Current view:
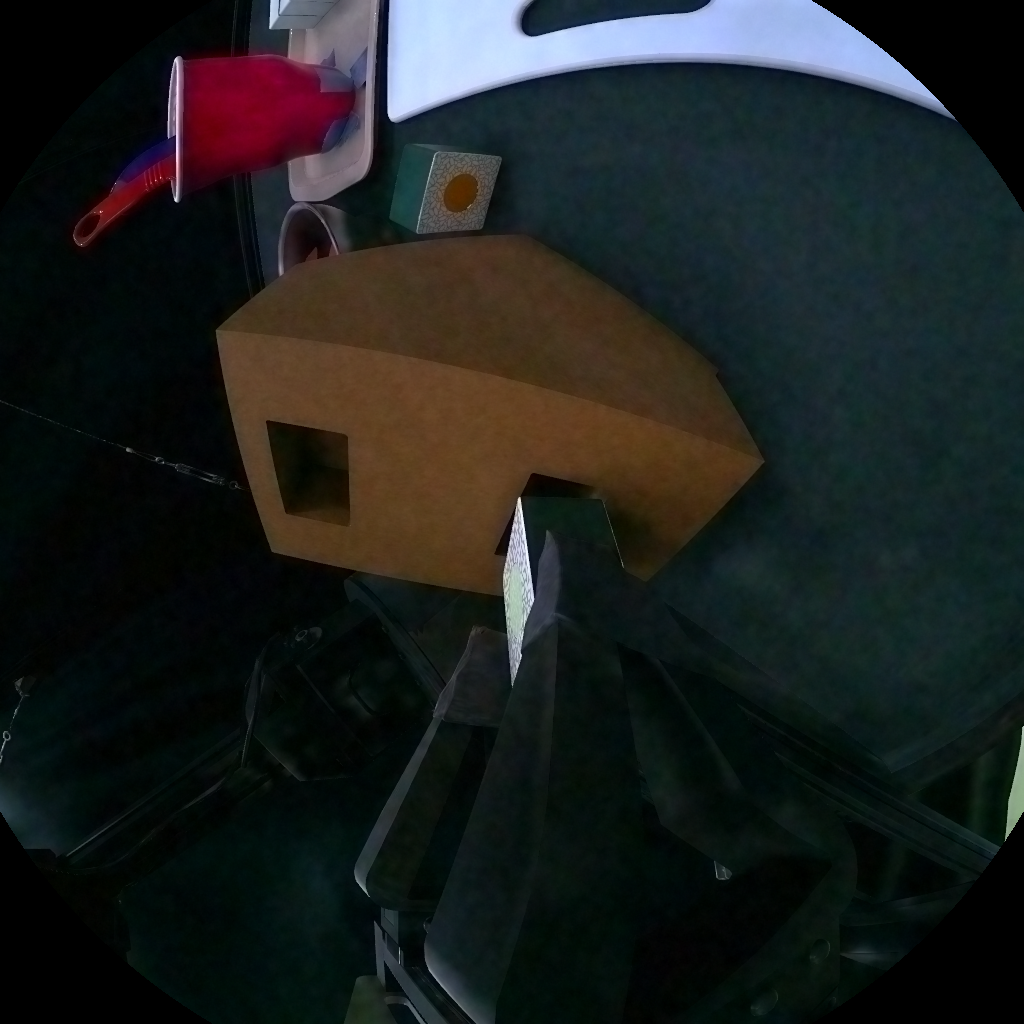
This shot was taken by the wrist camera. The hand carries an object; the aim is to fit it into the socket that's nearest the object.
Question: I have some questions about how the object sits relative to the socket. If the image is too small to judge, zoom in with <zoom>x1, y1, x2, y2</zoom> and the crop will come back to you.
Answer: <zoom>460, 380, 680, 600</zoom>
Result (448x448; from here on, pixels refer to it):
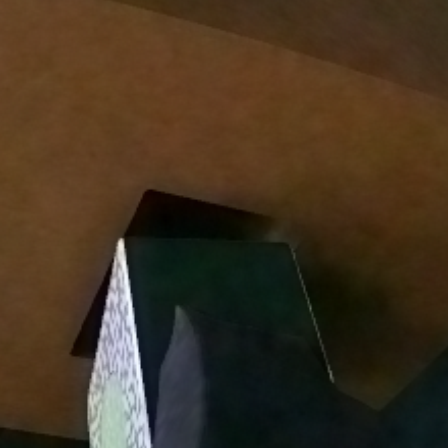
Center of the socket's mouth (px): (178, 297)
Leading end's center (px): (178, 326)
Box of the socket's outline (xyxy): [67, 188, 311, 378]
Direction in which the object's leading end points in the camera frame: [-0.08, -0.75, 0.66]
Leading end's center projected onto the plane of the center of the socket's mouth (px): (177, 296)

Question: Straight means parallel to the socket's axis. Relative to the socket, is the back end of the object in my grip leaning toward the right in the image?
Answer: Yes

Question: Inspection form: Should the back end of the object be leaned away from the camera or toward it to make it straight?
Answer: The back end should be leaned 2° away from the camera.

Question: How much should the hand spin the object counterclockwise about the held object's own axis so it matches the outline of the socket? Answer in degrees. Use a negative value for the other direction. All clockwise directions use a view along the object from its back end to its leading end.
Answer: -9

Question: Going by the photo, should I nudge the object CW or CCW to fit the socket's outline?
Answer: Nudge it 9° CW.
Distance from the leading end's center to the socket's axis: 0 mm
